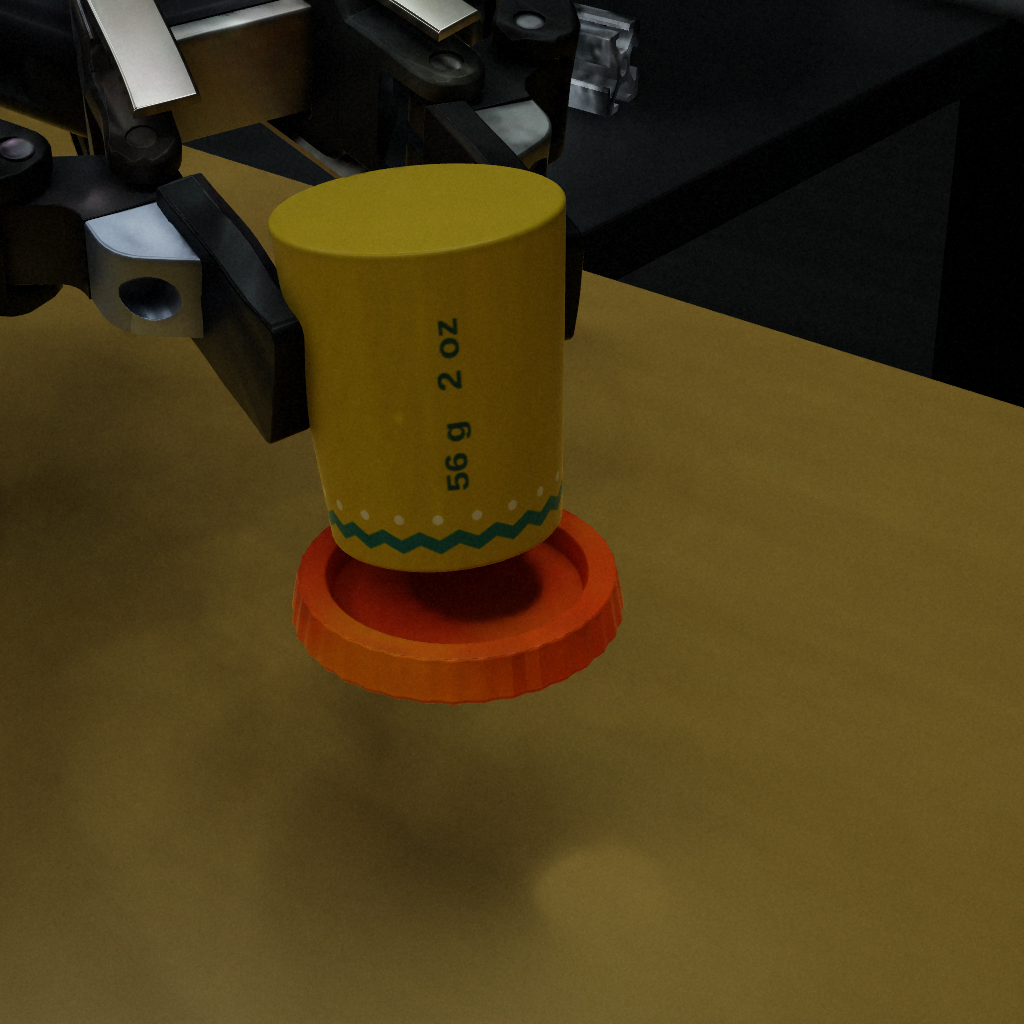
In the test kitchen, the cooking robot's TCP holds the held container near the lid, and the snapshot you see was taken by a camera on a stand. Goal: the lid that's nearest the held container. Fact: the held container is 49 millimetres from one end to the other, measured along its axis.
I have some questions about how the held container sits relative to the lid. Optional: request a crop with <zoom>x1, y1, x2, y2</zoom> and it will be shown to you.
<zoom>100, 110, 710, 720</zoom>
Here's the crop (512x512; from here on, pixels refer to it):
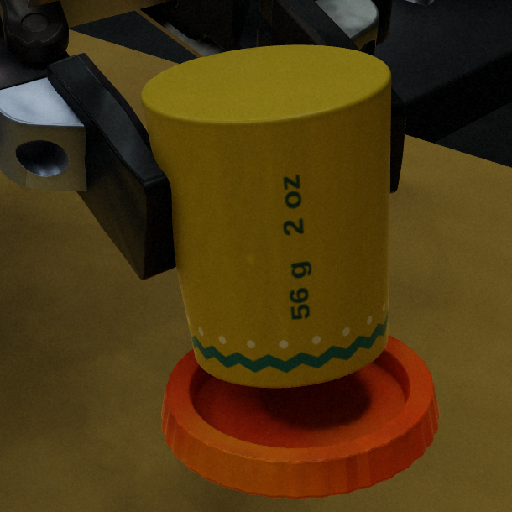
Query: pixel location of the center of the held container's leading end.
[291, 345]
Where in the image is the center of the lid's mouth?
[299, 384]
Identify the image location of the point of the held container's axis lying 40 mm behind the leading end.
[270, 131]
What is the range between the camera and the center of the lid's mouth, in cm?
33.0 cm
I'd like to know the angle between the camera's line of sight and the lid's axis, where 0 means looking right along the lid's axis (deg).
57.5 deg
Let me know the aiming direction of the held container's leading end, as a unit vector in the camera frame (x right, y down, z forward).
[0.08, 0.90, 0.42]
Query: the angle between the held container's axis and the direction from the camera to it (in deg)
65.0 deg
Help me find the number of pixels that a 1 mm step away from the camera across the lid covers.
3.0
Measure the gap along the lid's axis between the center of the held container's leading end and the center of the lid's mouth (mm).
7 mm
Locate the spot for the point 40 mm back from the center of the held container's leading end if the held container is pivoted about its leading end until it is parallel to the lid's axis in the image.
[286, 140]
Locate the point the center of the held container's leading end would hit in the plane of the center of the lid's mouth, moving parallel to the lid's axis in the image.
[292, 378]
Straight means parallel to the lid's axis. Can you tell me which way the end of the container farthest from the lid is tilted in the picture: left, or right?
Left
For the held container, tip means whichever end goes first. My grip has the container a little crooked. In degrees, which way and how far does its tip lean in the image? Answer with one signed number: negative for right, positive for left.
-3.8°
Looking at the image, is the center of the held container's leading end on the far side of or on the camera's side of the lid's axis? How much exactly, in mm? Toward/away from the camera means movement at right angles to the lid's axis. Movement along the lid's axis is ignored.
far side, 2 mm
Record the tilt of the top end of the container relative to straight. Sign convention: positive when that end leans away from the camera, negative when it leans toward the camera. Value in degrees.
6.1°
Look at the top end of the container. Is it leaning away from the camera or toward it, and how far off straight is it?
Away from the camera, 6.1 degrees
